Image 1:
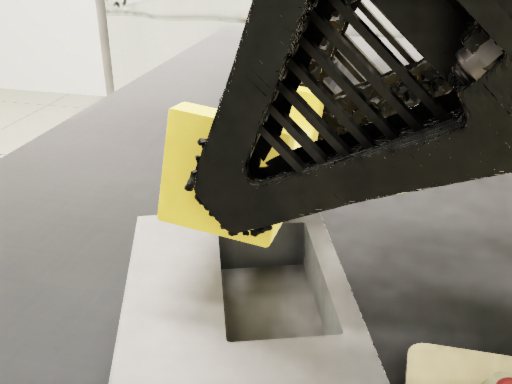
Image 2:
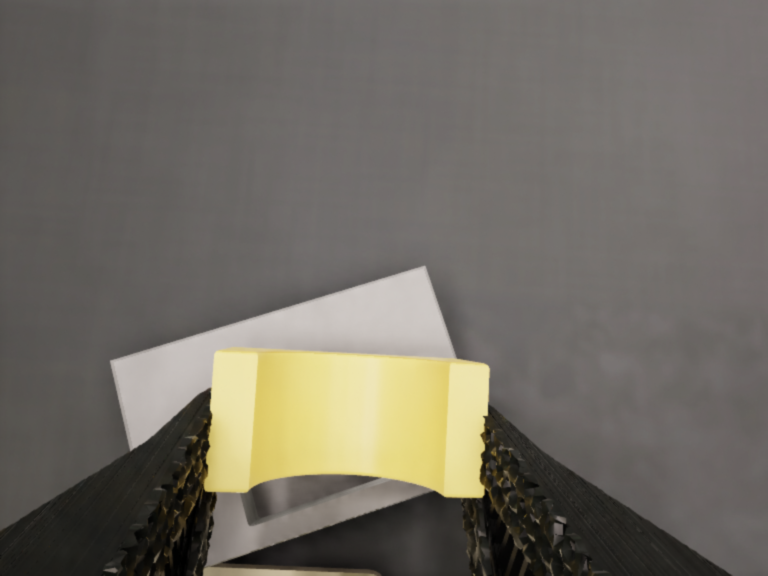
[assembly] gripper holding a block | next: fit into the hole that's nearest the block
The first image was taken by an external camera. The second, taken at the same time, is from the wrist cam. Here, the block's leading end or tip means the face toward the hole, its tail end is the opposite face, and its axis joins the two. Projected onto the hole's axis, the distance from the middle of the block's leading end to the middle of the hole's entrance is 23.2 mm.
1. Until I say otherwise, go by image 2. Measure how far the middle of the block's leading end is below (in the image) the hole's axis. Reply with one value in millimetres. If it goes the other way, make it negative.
-8.6

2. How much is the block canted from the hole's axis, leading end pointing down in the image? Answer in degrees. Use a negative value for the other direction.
-8

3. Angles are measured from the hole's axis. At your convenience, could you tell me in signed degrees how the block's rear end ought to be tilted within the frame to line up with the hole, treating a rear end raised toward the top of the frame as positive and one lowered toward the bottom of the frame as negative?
+8°

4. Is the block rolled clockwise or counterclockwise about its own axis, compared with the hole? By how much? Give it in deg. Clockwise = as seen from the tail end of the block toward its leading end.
Clockwise, 20°

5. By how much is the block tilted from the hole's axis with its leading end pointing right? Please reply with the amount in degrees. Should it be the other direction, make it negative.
-6

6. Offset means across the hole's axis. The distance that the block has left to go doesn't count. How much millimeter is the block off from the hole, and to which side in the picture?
2.8 mm to the right

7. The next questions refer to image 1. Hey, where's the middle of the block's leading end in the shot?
(243, 194)

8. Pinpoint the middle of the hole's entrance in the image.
(271, 272)

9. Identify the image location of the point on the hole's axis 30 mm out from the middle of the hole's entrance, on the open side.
(271, 178)

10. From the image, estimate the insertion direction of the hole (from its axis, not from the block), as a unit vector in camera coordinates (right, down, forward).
[0.01, 0.90, 0.43]

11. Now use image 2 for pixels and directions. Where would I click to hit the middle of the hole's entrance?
(335, 442)

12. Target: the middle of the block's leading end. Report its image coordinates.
(342, 409)

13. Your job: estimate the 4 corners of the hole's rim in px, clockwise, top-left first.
(222, 424), (416, 362), (449, 460), (248, 527)

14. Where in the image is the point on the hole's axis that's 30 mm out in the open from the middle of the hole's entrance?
(329, 445)

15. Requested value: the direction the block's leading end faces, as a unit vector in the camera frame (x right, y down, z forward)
[-0.13, 0.07, 0.99]

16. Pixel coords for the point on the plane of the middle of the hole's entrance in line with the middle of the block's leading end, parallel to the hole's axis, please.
(345, 411)

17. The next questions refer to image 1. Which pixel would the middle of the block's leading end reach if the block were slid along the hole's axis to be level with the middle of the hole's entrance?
(245, 264)
